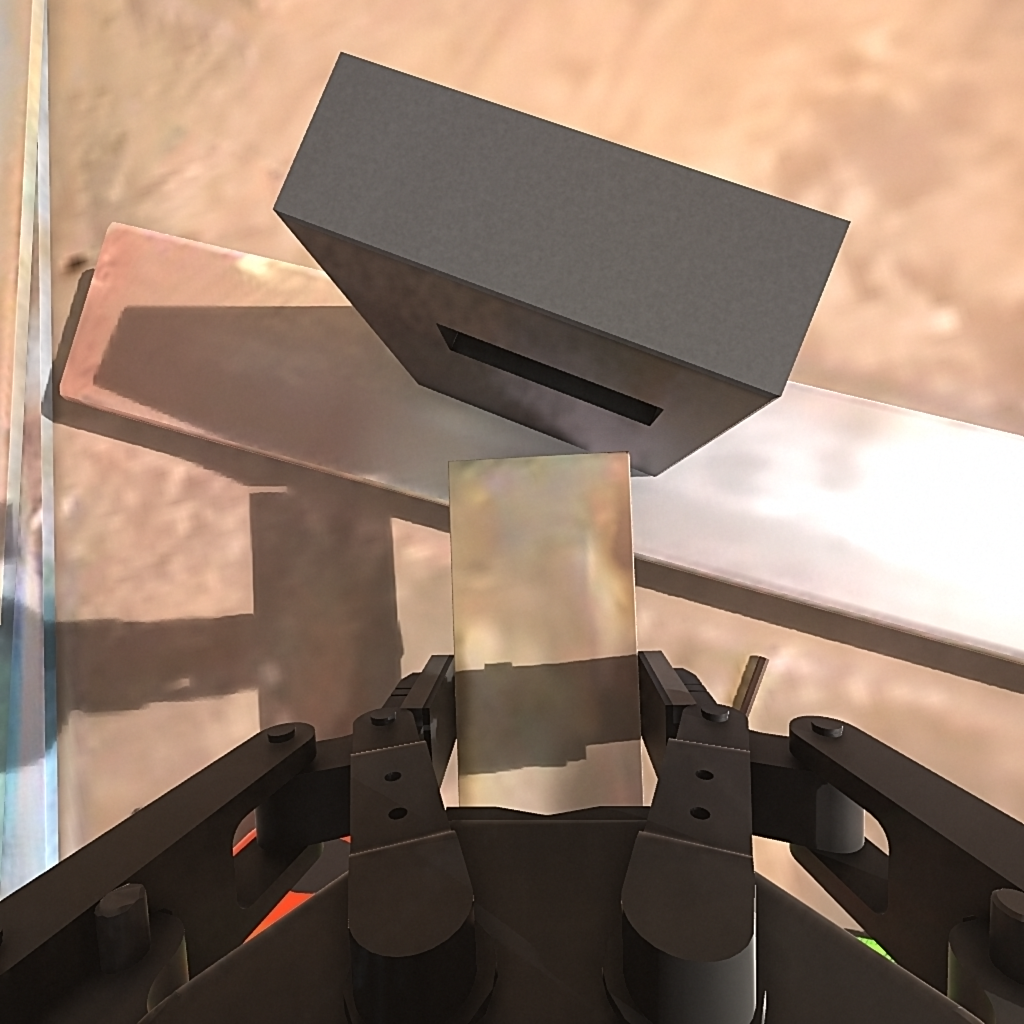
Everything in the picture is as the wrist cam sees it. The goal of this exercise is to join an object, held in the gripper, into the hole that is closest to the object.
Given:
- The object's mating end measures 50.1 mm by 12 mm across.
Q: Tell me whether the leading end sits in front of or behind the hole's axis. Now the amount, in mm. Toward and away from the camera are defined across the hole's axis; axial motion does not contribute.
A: Behind, 24.4 mm
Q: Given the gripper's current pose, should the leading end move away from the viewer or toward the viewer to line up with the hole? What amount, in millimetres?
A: Toward, 24.4 mm
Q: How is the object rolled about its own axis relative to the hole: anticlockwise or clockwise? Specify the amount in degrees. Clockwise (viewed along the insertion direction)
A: Clockwise, 1°
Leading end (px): (537, 458)
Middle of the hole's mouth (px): (547, 377)
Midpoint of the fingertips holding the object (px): (546, 692)
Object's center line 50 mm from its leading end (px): (546, 634)
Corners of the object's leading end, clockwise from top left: (447, 460), (629, 450), (623, 456), (454, 465)
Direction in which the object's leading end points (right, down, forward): [-0.05, -1.00, 0.03]
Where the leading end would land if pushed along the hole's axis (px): (558, 408)
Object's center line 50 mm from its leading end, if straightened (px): (470, 621)
